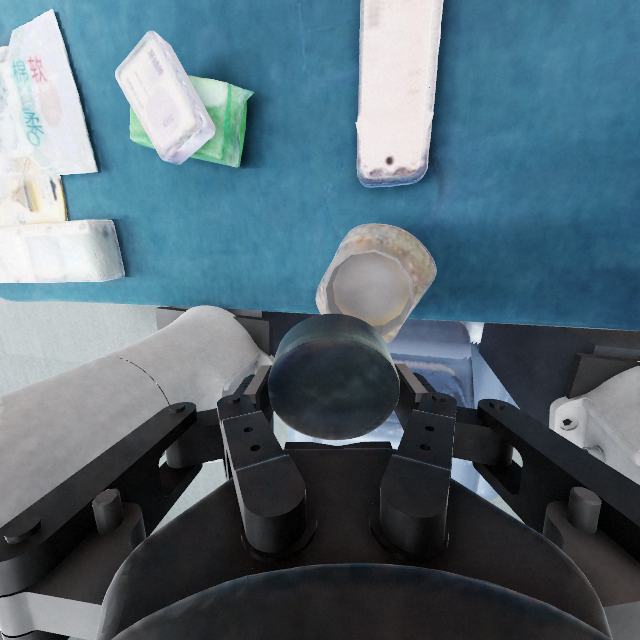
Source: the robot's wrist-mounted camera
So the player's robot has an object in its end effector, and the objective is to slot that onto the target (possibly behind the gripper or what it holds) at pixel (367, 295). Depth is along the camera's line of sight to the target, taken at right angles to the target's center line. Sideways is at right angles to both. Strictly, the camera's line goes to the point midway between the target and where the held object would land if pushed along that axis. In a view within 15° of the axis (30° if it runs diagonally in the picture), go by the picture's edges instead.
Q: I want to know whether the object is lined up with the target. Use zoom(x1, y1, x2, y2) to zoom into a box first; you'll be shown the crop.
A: zoom(210, 200, 490, 480)
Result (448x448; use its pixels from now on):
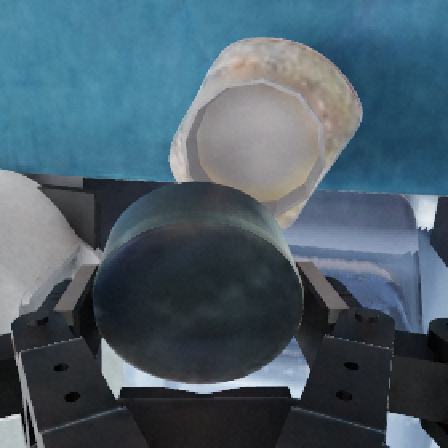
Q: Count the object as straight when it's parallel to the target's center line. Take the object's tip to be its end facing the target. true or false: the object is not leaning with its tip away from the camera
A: true
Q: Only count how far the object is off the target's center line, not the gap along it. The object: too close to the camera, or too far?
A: Too far
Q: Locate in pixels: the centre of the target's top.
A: (251, 152)
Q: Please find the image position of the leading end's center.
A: (196, 263)
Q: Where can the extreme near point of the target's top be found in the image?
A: (286, 86)
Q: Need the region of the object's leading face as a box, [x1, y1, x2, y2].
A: [105, 181, 286, 331]
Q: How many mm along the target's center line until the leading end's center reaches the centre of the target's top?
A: Hard to tell from nearly end-on: roughly 23 to 42 mm. A look from the side would settle it.
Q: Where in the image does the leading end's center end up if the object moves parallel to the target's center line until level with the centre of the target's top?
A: (214, 227)
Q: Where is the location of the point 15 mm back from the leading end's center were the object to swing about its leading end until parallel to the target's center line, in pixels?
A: (185, 282)
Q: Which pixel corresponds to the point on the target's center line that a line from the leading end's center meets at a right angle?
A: (240, 173)
